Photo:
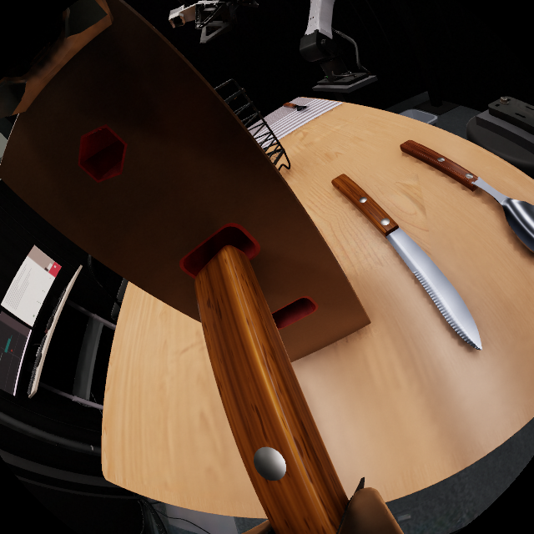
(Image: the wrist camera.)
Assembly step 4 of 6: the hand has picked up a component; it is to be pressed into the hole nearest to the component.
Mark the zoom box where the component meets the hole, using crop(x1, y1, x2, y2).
crop(60, 204, 390, 534)
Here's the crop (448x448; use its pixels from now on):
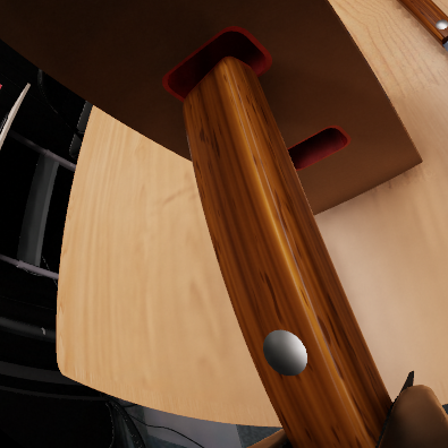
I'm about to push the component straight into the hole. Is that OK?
Not yet. Tilt the component's rear end 9° to the left, pivoting on its leading end. Twist it 7° clockwise, as seen from its rear end. Then guide it straight in.
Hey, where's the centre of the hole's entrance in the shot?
(216, 72)
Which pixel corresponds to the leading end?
(214, 78)
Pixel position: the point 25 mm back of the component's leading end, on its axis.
(241, 173)
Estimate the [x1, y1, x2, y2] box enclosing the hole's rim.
[160, 24, 273, 111]
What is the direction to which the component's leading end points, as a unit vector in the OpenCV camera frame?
[-0.33, -0.68, 0.65]
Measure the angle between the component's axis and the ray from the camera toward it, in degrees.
43
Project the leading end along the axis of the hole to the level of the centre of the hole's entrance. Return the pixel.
(214, 72)
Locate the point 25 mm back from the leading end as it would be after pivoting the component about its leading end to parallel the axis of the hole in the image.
(220, 175)
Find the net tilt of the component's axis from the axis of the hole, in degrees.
9
